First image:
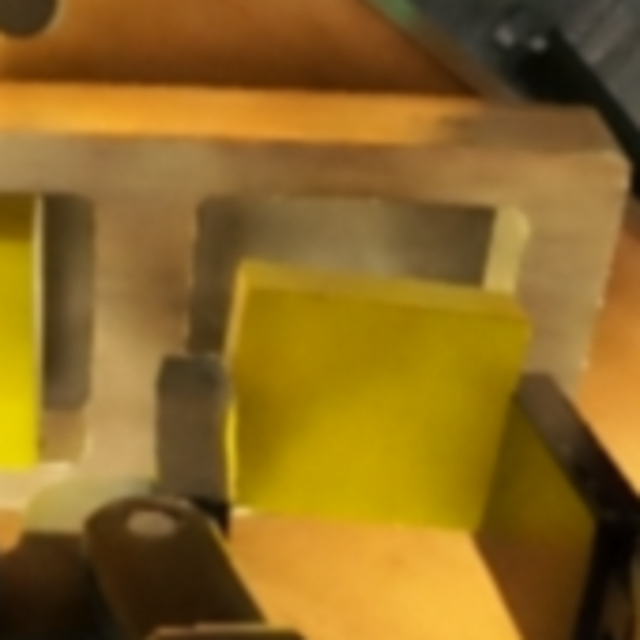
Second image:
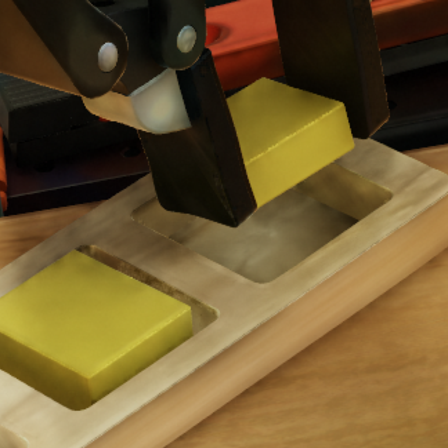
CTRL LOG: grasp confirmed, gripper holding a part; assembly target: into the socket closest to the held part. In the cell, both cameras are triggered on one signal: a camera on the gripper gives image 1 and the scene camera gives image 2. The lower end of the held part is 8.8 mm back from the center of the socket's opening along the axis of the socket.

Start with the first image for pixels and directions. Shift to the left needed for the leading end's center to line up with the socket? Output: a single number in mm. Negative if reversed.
-0.3
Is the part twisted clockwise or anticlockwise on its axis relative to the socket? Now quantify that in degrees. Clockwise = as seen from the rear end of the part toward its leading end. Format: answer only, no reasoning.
Clockwise, 5 degrees
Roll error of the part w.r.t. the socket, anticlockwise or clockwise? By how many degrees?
Clockwise, 5 degrees
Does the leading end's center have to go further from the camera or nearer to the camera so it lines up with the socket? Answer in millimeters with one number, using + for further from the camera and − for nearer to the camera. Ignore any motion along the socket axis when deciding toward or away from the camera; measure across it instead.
0.3
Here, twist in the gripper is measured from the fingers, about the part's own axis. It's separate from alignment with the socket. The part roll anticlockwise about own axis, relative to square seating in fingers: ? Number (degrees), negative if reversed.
-4
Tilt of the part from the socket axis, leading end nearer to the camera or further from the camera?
Further
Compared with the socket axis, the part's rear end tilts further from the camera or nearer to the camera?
Nearer
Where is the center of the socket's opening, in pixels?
(347, 341)
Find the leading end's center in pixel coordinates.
(355, 380)
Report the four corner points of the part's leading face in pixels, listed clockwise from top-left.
(235, 257), (510, 290), (464, 494), (202, 467)
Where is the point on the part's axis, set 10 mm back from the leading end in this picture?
(368, 415)
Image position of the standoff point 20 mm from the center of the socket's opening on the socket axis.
(373, 439)
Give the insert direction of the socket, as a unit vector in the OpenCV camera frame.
[0.02, -0.52, 0.85]
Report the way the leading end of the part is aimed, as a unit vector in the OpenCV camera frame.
[0.04, -0.34, 0.94]
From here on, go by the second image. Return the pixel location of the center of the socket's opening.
(262, 205)
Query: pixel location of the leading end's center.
(257, 170)
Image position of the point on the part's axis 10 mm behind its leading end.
(245, 126)
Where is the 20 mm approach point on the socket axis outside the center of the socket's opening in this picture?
(254, 122)
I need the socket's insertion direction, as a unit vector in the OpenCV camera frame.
[0.10, 0.80, 0.60]
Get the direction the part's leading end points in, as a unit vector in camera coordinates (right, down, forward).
[0.25, 0.84, 0.48]
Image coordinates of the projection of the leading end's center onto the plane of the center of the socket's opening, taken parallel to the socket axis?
(260, 206)
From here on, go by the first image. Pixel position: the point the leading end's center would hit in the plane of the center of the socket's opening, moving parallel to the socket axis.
(344, 340)
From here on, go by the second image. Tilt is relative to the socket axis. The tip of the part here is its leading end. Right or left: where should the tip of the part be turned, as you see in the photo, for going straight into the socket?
left
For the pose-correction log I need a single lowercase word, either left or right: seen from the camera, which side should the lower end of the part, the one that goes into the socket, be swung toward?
left
